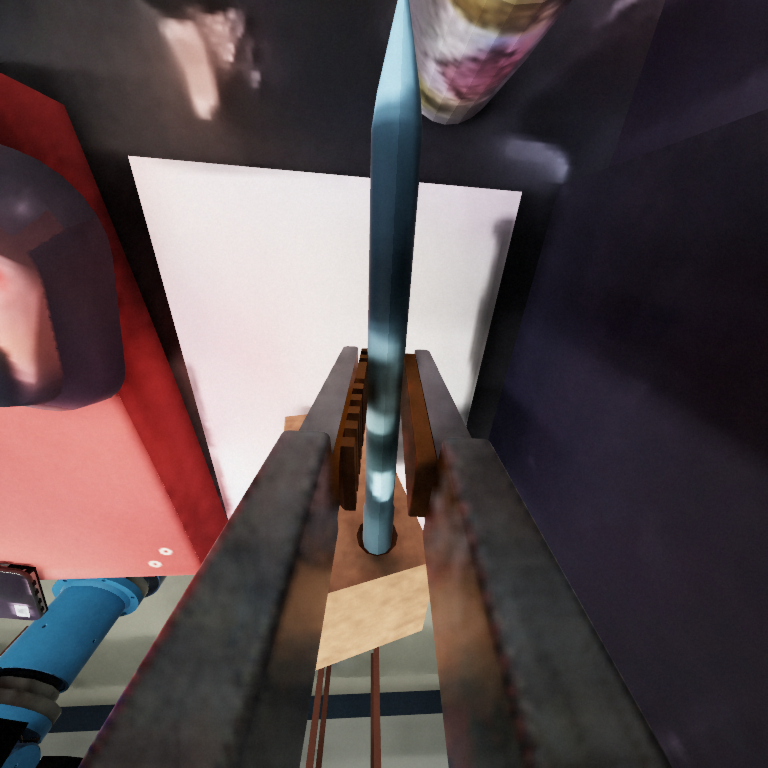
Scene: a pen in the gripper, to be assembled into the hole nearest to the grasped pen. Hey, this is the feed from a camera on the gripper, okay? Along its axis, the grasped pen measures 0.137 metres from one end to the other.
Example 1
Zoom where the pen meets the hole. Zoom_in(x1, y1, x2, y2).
zoom_in(290, 450, 470, 630)
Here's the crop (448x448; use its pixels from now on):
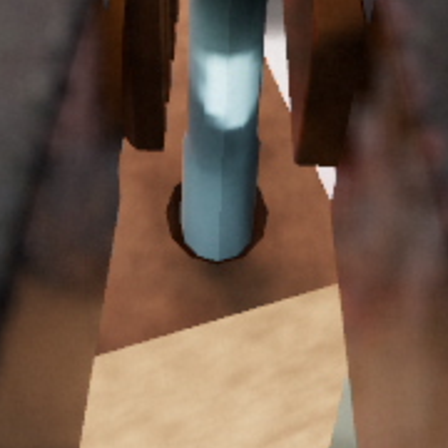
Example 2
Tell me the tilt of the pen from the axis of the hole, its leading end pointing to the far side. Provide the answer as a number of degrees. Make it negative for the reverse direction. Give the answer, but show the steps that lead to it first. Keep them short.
If it were straight, the pen would be seen about 33° from end-on
It's seen about 34° from end-on
Its back end leans 34 - 33 = 1° to the far side, so its leading end points to the near side
So: -1
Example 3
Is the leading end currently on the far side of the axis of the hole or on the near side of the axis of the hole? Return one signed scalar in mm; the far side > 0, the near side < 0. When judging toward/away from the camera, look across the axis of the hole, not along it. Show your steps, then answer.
Leading end at [217, 229], hole at [217, 211]
Gap along the axis ≈ 1.9 mm
Pushed straight in, it lands at [216, 237]
Its miss has a component of 26.0 px to the near side
Scale that way ≈ 6.11 px/mm
Offset = 26.0 / 6.11 = 4.3 mm
So: -4.3
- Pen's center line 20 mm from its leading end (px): [221, 138]
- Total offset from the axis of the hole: 4.3 mm
